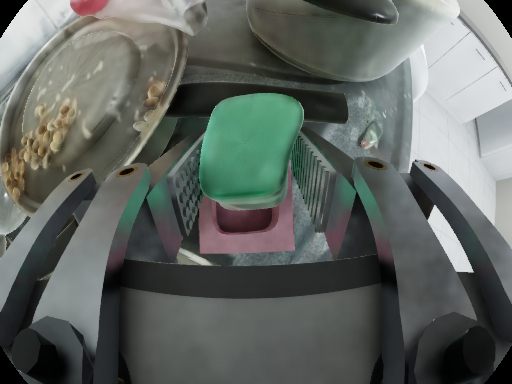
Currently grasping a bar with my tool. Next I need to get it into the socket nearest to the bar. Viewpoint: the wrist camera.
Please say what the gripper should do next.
Swing the bar's top 4.8° right and 2.1° up in the image, pivoting on its bottom. Shift the bar 3 mm left and 13 mm down in the image. Then slide it straight in.

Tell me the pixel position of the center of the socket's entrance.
[246, 194]

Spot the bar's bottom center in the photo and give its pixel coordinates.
[252, 168]

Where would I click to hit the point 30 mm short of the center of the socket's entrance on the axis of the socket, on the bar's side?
[248, 187]

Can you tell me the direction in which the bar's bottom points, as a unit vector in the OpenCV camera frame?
[-0.01, 0.11, 0.99]

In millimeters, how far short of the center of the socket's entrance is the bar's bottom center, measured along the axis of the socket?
Unclear from nearly end-on: roughly 10 to 24 mm. A side view would settle it.

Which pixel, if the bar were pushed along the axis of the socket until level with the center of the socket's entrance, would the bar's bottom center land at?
[250, 176]
